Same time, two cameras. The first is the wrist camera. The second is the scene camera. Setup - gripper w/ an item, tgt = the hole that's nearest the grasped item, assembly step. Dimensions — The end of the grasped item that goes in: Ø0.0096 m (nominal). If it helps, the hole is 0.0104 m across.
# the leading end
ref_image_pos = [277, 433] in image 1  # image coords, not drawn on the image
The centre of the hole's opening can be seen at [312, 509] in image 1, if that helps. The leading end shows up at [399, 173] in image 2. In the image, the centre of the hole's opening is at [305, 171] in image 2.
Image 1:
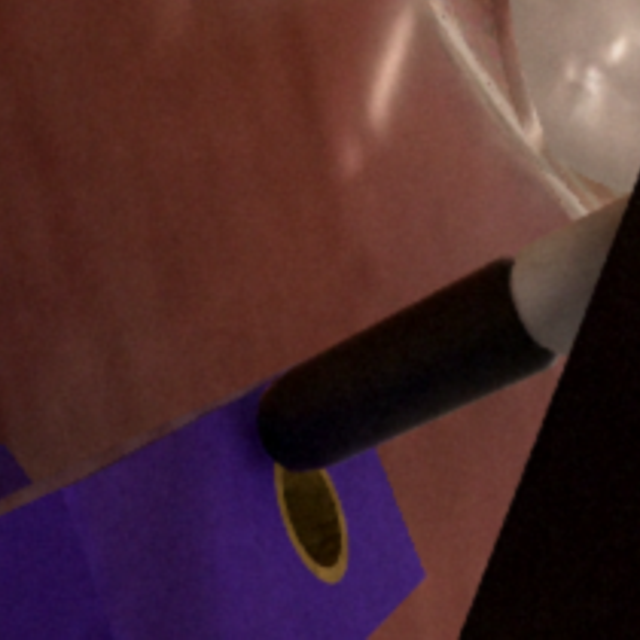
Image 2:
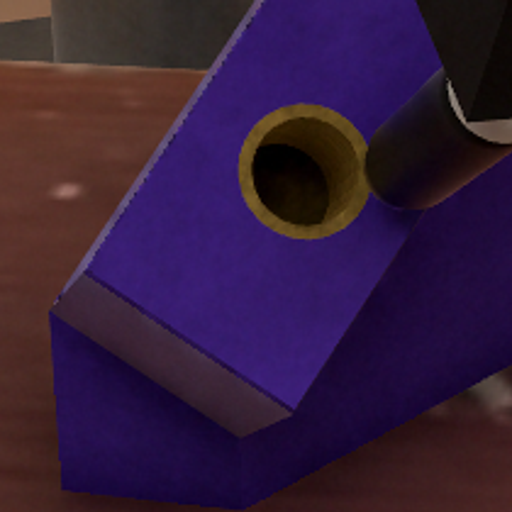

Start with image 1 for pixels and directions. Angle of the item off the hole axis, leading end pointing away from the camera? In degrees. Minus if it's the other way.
10
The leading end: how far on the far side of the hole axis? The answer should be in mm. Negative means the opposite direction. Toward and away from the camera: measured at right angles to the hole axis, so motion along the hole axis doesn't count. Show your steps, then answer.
Image 1: leading end at [277, 433], hole at [312, 509]
Image 2: leading end at [399, 173], hole at [305, 171]
Let g be the gap along the axis, d the offset away from image 1's camera, and s the offset downward in image 1
s ≈ -7.1 mm
In image 1 it looks -0.7 mm out along the axis: 0.92 g + 0.4 d + 0.01 s = -0.7
In image 2 it looks 6.7 mm out along the axis: 0.21 g - 0.96 d - 0.2 s = 6.7
Solving: g = 1.6 mm, d = -5.2 mm
So: -5.2
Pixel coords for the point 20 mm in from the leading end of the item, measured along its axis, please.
[459, 344]
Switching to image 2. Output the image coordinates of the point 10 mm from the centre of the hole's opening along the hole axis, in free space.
[322, 156]
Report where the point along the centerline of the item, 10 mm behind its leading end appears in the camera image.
[432, 146]
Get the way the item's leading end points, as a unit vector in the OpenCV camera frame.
[-0.28, 0.17, 0.95]
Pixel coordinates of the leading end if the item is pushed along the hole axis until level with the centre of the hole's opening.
[395, 175]
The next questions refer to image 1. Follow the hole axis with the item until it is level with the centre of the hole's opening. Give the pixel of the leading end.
[262, 440]
